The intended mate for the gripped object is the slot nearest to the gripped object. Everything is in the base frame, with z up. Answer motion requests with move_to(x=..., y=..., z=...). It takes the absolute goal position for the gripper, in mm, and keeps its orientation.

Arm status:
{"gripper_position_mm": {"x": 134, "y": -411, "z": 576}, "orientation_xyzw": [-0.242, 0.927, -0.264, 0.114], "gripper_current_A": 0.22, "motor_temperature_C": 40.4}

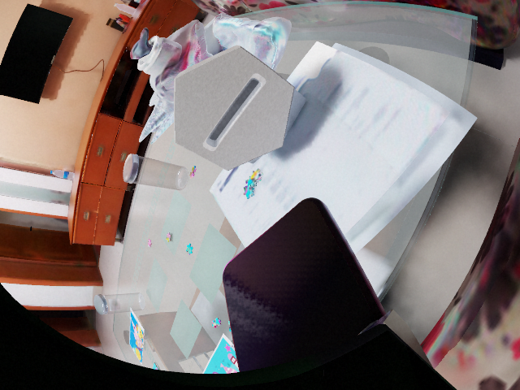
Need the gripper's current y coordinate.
-411
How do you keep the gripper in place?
move_to(x=134, y=-411, z=576)
